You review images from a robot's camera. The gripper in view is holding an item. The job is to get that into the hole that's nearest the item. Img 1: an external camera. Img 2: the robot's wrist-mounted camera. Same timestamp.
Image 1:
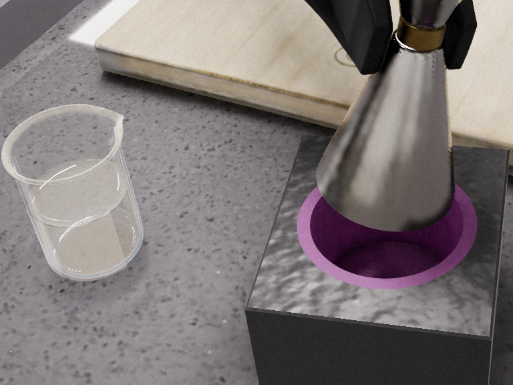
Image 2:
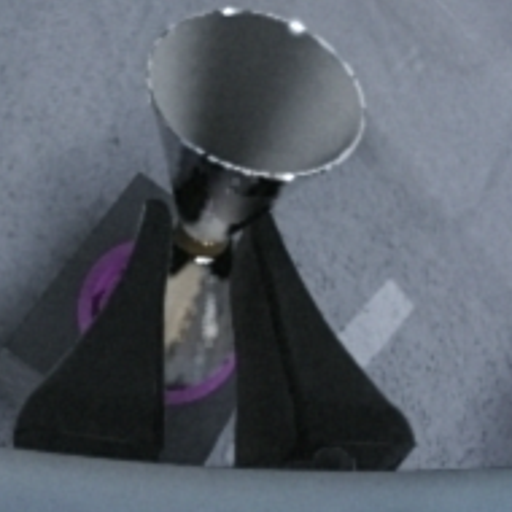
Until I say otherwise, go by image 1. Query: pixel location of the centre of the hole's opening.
(385, 221)
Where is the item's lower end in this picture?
(385, 181)
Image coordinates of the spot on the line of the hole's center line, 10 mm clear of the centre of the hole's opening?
(385, 200)
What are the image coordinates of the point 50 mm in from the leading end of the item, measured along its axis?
(413, 60)
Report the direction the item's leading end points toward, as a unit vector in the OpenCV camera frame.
[-0.08, 0.72, 0.69]
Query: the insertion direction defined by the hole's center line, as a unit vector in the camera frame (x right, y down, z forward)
[0.12, 0.73, 0.68]
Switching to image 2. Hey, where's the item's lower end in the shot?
(169, 320)
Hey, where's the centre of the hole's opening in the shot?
(163, 318)
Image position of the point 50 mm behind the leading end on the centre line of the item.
(196, 249)
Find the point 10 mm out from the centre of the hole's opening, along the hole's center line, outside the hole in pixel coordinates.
(173, 309)
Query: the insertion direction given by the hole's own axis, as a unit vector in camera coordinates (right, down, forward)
[-0.38, 0.44, 0.81]
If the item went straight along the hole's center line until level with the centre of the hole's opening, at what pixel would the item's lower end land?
(157, 332)
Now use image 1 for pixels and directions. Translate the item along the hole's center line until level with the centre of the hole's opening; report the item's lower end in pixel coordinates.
(386, 209)
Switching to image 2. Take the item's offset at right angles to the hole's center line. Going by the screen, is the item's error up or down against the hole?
The error is down on the screen.
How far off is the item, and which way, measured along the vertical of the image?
5.4 mm toward the bottom
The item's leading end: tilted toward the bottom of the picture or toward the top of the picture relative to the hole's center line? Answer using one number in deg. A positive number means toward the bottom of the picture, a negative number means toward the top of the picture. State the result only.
+3
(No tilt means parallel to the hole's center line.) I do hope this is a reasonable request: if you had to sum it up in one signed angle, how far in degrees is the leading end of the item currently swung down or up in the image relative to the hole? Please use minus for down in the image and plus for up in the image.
-3°
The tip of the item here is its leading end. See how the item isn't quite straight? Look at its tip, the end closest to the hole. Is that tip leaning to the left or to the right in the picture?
Right
